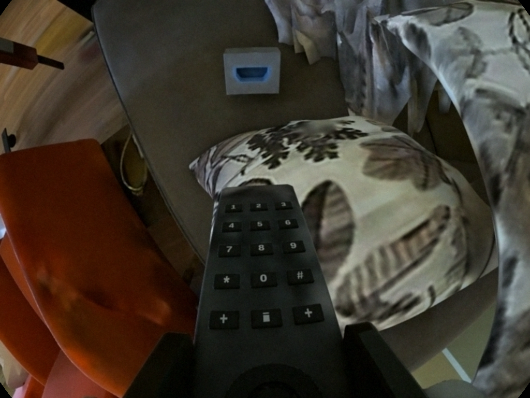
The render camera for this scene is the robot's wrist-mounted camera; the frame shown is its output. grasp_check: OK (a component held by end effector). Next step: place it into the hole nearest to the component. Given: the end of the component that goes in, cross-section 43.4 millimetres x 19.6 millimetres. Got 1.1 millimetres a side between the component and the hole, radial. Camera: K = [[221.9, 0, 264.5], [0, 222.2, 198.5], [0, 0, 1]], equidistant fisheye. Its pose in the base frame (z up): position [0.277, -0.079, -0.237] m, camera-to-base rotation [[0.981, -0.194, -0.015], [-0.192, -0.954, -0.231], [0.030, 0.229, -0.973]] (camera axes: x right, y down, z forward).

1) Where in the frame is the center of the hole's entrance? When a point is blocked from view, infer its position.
x=252, y=74
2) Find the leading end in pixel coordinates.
x=257, y=199
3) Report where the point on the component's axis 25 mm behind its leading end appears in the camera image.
x=259, y=223
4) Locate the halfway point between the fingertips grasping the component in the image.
x=270, y=357
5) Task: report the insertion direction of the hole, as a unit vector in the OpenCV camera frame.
[-0.06, -0.76, 0.64]
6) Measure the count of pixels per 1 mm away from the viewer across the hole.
0.6
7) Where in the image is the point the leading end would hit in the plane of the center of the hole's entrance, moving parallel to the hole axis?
x=252, y=78
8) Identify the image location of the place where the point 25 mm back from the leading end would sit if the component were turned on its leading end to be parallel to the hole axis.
x=259, y=234
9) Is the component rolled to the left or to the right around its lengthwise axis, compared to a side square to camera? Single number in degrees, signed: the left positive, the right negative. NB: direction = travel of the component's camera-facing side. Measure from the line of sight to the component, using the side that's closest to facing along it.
-2
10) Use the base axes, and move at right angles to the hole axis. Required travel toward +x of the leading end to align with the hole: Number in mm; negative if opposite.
1
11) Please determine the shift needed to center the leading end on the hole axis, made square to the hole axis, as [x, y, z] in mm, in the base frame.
[1.2, 4.7, 3.6]
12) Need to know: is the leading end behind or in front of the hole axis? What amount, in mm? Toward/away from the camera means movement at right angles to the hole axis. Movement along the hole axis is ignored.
6 mm behind
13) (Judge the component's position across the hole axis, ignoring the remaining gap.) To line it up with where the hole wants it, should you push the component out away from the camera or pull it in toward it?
Pull in
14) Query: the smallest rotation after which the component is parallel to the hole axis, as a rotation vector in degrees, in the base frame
[19, -3, -1]
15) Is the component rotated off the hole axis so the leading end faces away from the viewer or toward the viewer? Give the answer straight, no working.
Away
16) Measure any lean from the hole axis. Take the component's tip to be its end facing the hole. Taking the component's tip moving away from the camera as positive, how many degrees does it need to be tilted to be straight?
-19°
